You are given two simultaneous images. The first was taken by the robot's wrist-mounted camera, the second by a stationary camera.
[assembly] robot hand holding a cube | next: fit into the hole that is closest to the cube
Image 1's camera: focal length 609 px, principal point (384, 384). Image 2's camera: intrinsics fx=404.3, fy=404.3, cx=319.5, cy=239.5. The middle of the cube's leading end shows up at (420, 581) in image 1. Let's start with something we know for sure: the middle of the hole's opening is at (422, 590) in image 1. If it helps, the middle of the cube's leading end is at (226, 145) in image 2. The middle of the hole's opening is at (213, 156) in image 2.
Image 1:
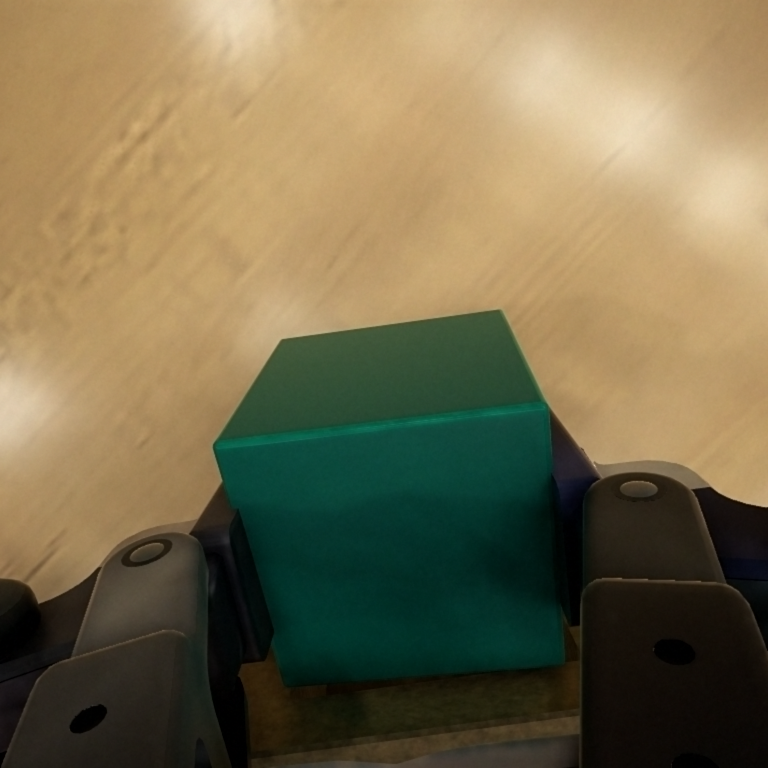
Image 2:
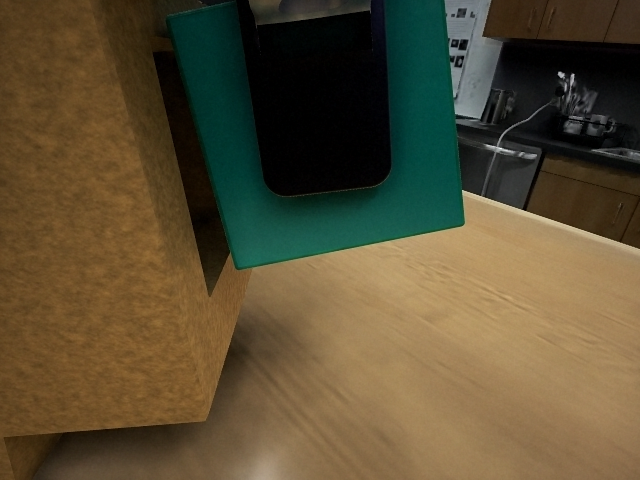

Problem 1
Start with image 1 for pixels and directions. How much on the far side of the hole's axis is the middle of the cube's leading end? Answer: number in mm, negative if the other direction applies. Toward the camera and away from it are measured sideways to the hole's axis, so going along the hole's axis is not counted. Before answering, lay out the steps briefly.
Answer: Image 1: leading end at (420, 581), hole at (422, 590)
Image 2: leading end at (226, 145), hole at (213, 156)
Let g be the gap along the axis, d the offset away from image 1's camera, and s the offset to the right in image 1
s ≈ -0.1 mm
In image 1 it looks 1.6 mm out along the axis: 0.82 g + 0.57 d = 1.6
In image 2 it looks -2.1 mm across the axis (down is positive): 0.99 d + 0.16 s = -2.1
Solving: g = 3.4 mm, d = -2.1 mm
Answer: -2.1
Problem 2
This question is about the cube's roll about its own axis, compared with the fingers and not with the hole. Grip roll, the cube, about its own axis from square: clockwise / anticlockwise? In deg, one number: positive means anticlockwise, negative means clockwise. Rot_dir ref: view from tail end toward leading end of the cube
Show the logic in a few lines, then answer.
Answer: Across its leading end, its midline runs from (306, 591) to (539, 570)
Square in the fingers, that would run from (305, 595) to (538, 567)
So it's rolled about 2° clockwise
Answer: -2
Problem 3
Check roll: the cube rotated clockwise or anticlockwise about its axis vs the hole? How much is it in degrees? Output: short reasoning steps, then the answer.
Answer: Across its leading end, its midline runs from (306, 591) to (539, 570)
Matched to the hole, that would run from (305, 600) to (536, 563)
So it's rolled about 6° clockwise
Answer: 6 degrees clockwise
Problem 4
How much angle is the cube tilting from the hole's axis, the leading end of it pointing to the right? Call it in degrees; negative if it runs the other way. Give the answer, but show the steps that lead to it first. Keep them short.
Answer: Leading end at (420, 581)
30 mm back along its center line: (397, 442)
If it were straight, that would be at (401, 434)
The difference has a component of 4.9 px to the left
At about 5.76 px/mm, that's 4.9 / 5.76 = 0.9 mm
Its tail end leans asin(0.9 / 30) = 2° that way, so its leading end points to the right
Answer: +2
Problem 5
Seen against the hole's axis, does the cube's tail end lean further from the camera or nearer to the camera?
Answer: Nearer
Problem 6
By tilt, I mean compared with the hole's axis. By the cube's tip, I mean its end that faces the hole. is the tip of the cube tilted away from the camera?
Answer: yes
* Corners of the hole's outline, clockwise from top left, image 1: (312, 542), (513, 515), (584, 661), (289, 700)
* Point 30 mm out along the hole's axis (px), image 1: (404, 448)
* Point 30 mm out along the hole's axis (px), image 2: (344, 143)
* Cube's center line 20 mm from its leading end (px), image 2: (313, 127)
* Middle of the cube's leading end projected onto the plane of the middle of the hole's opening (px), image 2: (211, 146)
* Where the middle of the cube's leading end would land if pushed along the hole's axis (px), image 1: (422, 597)
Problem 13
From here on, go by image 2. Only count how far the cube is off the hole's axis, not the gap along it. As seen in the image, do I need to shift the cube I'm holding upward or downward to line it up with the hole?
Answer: downward
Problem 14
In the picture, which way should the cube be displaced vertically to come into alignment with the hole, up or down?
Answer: Down
